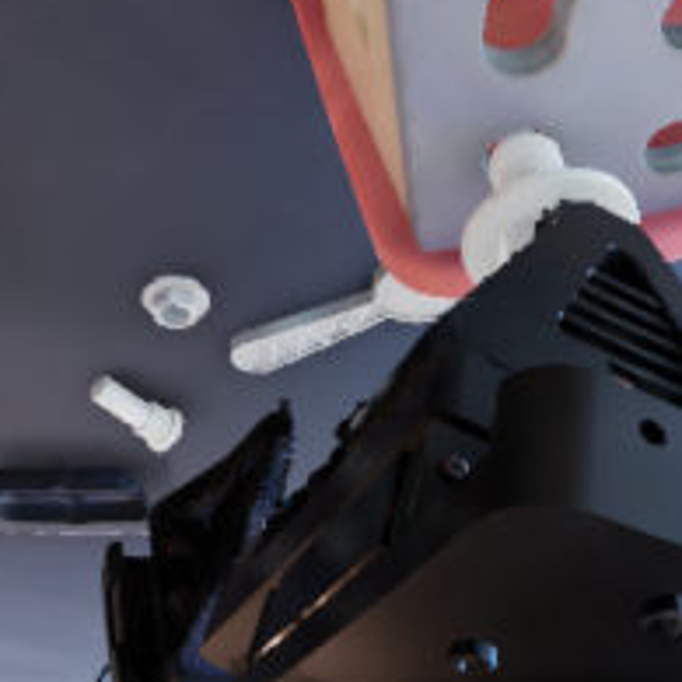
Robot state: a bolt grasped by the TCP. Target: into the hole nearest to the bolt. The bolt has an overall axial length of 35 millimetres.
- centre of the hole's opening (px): (521, 159)
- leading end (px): (521, 154)
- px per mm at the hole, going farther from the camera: 3.3
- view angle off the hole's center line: 45.4°
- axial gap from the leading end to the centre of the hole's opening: 0.6 mm
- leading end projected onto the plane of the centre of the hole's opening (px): (520, 152)
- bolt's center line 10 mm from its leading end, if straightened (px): (533, 187)
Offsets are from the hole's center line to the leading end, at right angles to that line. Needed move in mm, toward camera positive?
-1.8 mm
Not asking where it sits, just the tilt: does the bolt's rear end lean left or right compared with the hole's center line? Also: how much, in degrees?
0.0°
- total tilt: 0.8°
